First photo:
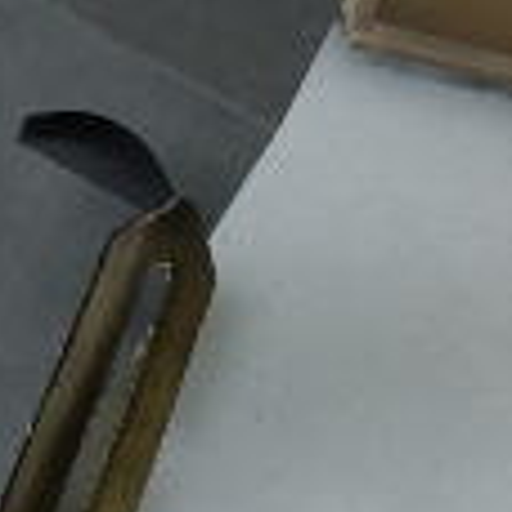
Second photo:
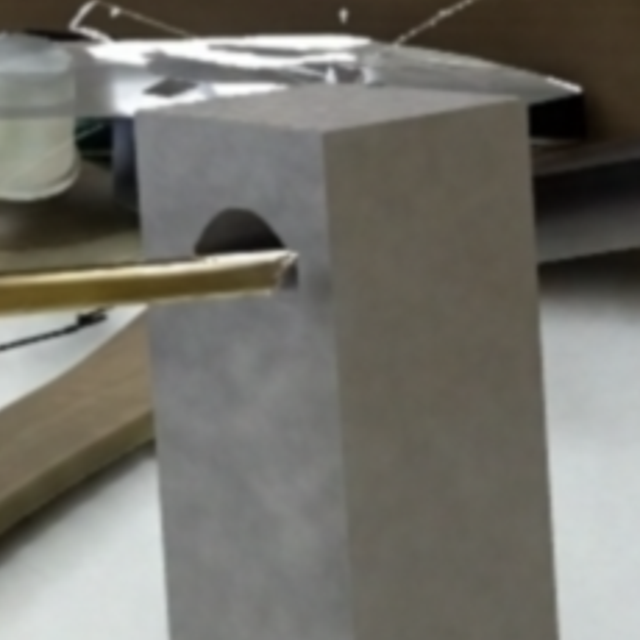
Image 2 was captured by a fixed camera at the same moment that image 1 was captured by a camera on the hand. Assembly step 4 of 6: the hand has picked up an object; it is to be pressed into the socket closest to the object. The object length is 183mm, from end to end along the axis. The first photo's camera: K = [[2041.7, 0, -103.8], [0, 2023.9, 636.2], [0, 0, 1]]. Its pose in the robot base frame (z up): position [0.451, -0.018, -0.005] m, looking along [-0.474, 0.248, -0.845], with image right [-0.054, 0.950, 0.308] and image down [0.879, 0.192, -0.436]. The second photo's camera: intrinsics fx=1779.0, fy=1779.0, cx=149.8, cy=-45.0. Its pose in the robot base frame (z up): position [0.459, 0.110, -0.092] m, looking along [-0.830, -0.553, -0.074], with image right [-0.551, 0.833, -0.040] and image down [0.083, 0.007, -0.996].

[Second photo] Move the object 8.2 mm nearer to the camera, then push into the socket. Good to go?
No. That move goes the wrong way. Tilt the object's back end 3° toward the bottom of the picture and 5° further from the camera, pivoting on its leading end. Move the object 8.2 mm further from the camera. Then slide it straight in.
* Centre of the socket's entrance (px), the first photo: (102, 152)
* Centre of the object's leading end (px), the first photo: (187, 200)
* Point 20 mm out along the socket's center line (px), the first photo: (14, 305)
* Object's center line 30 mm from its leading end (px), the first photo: (91, 440)
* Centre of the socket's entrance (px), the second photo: (243, 251)
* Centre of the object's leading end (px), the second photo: (294, 255)
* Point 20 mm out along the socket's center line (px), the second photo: (40, 294)
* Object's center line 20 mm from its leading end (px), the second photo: (93, 283)
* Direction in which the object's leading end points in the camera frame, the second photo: [0.79, 0.00, 0.62]
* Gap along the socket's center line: 1.1 mm
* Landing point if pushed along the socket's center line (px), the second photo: (304, 253)
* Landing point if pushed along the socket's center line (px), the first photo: (192, 192)
